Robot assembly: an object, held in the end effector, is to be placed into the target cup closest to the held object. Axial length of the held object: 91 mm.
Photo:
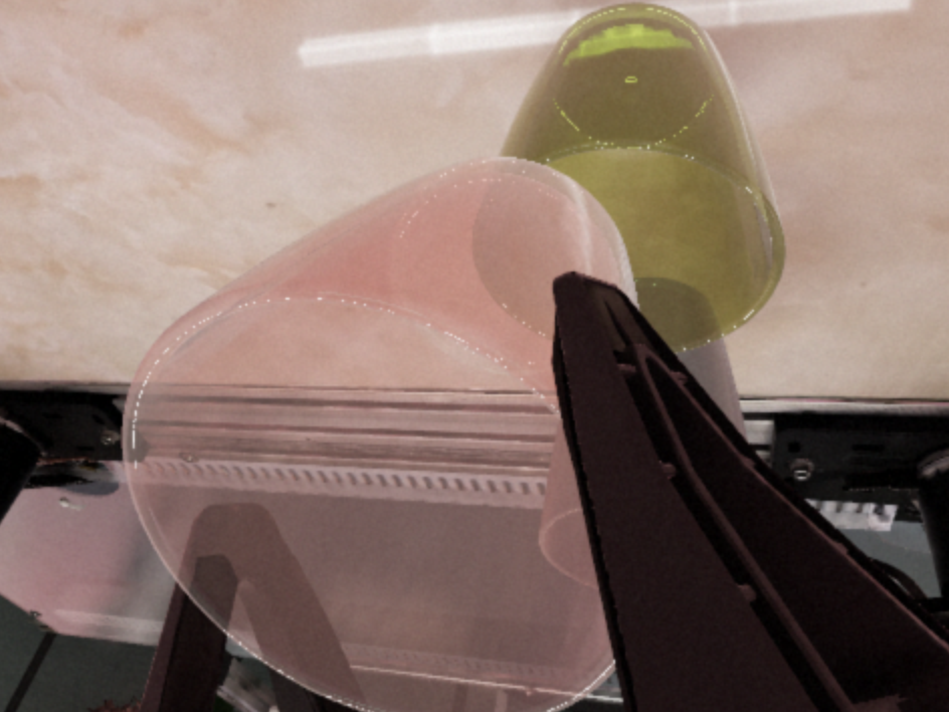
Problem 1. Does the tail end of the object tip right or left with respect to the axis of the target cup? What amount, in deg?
7° left

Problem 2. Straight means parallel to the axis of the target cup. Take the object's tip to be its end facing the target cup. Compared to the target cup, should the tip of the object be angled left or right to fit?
Left.

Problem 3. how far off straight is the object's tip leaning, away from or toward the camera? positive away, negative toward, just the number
+20°

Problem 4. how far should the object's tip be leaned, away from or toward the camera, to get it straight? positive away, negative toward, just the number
-20°

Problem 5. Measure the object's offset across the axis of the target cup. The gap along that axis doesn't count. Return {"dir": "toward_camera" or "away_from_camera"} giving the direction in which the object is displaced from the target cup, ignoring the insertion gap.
{"dir": "toward_camera"}

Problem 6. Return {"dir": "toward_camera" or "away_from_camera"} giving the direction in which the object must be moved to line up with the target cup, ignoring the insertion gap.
{"dir": "away_from_camera"}

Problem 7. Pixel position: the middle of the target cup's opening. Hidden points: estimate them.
(621, 264)

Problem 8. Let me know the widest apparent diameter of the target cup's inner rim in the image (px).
293

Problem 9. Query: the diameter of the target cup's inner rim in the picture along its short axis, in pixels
200

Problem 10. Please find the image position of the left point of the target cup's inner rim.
(480, 247)

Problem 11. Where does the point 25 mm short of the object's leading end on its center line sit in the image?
(480, 319)

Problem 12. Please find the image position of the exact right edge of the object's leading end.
(629, 292)

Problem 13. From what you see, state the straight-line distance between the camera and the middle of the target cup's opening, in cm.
21.1 cm

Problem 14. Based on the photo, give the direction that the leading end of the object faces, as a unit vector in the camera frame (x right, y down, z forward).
[0.27, -0.40, 0.88]

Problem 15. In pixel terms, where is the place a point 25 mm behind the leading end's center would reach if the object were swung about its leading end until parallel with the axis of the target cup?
(492, 349)

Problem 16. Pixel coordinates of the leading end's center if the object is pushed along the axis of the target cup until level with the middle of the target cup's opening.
(516, 226)

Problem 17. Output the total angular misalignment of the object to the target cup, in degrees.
21
